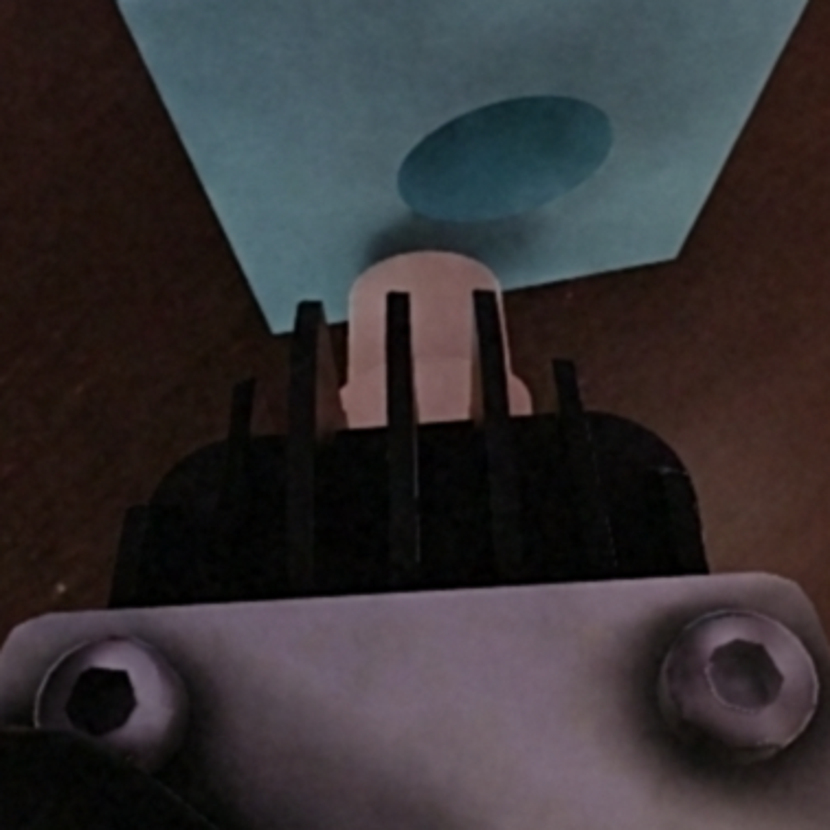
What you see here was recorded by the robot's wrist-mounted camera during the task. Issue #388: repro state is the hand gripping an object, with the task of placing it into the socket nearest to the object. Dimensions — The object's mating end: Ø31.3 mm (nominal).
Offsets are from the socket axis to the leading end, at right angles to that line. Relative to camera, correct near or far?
Near
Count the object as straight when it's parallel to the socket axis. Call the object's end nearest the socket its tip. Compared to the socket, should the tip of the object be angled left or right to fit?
Left.
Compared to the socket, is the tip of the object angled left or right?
Right.
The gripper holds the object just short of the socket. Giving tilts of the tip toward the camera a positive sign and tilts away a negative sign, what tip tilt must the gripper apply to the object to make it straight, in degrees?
+10°
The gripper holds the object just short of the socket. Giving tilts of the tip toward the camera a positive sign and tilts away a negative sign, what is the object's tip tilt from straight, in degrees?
-10°
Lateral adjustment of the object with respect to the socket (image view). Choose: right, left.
Right
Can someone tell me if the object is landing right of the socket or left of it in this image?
It's landing left of it.
